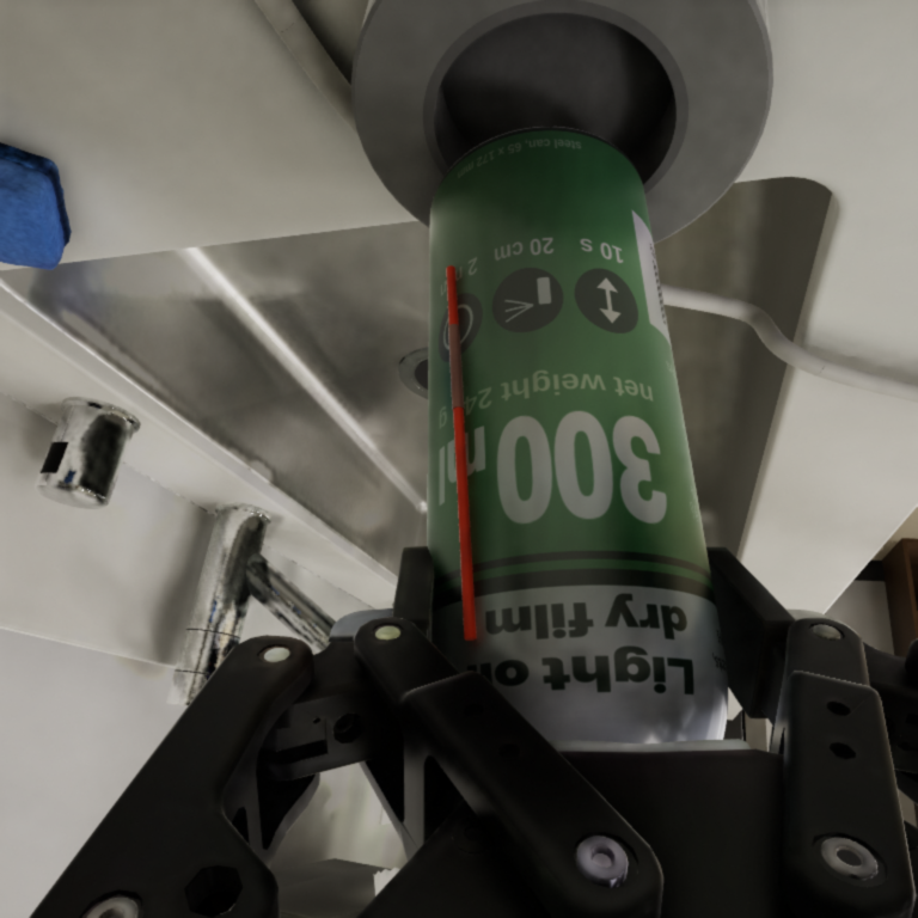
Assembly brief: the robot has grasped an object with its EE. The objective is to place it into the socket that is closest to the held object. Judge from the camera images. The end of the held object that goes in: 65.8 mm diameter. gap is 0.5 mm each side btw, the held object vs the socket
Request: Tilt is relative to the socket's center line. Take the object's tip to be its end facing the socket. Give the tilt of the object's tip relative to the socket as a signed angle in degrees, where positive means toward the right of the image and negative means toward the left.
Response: -7.8°

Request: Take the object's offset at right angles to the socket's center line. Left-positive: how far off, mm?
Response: 2.6 mm

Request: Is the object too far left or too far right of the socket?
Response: left

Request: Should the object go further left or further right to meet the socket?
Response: right

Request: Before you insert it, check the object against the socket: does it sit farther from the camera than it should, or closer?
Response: Farther

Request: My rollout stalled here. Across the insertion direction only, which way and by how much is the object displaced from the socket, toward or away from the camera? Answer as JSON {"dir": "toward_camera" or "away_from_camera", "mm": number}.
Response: {"dir": "away_from_camera", "mm": 25.4}
